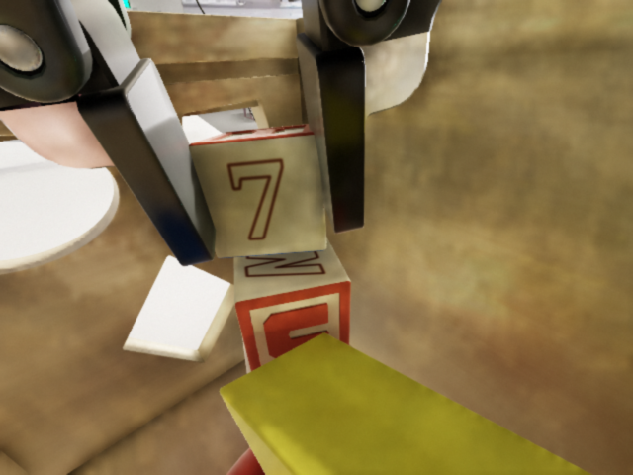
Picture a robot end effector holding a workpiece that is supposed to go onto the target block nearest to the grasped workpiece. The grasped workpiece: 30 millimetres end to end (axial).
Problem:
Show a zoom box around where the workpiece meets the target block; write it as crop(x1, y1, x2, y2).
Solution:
crop(150, 40, 460, 350)
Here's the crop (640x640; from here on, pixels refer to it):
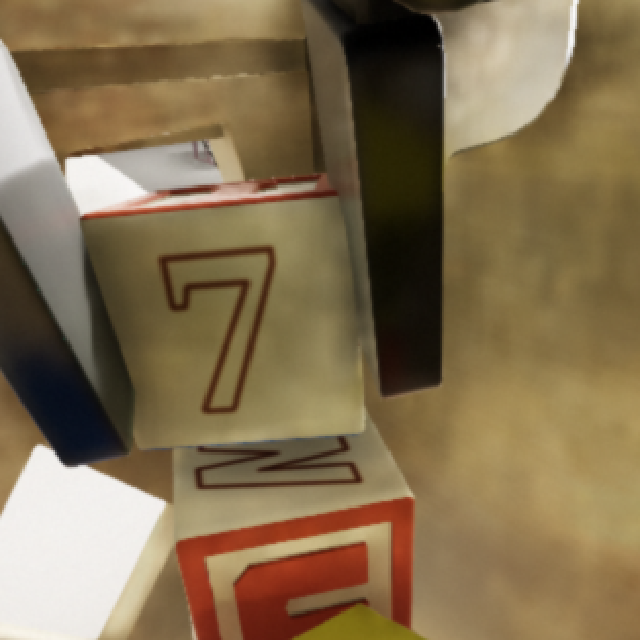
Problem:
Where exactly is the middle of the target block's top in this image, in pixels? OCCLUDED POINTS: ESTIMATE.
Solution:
x=280, y=450
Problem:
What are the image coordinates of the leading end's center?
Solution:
x=264, y=399
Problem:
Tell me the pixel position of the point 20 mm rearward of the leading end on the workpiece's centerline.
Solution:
x=243, y=267
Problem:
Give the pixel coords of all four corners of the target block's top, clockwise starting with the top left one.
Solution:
x=170, y=413, x=356, y=384, x=418, y=497, x=170, y=544
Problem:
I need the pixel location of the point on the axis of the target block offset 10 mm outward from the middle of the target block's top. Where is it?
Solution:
x=273, y=388
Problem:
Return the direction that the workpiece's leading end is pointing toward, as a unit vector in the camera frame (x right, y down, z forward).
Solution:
[0.09, 0.90, 0.42]
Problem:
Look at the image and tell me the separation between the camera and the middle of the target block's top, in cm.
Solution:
8.7 cm
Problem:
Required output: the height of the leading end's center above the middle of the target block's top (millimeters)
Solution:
3.0
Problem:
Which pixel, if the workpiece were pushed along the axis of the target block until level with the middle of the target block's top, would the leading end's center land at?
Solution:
x=266, y=416
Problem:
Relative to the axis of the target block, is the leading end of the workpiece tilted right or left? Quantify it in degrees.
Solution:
1.9° right
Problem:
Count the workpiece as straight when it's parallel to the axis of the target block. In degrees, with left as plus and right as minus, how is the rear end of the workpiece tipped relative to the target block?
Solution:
+1.9°
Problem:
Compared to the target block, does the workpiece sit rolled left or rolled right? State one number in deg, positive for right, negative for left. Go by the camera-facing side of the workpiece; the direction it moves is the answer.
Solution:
-14.0
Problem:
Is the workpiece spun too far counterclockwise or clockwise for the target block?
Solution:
Clockwise
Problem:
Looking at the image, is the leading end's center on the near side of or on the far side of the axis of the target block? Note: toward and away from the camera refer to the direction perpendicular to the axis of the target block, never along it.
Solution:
Far side
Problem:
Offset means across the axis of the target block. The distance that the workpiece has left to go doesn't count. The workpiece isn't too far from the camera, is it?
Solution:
Yes, it is.
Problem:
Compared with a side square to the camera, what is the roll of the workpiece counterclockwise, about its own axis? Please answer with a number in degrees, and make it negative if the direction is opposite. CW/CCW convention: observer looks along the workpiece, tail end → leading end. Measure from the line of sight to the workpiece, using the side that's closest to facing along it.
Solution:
-11.0
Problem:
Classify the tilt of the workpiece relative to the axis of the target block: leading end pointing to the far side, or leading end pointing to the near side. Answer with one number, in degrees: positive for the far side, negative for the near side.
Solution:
-6.6
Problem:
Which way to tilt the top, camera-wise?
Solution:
Toward the camera.
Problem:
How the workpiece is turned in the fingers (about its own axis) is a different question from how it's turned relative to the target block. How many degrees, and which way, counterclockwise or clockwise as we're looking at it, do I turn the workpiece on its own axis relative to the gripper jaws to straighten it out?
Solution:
9.3 degrees counterclockwise
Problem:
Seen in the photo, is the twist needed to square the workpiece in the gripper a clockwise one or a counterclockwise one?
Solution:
It's a counterclockwise twist.
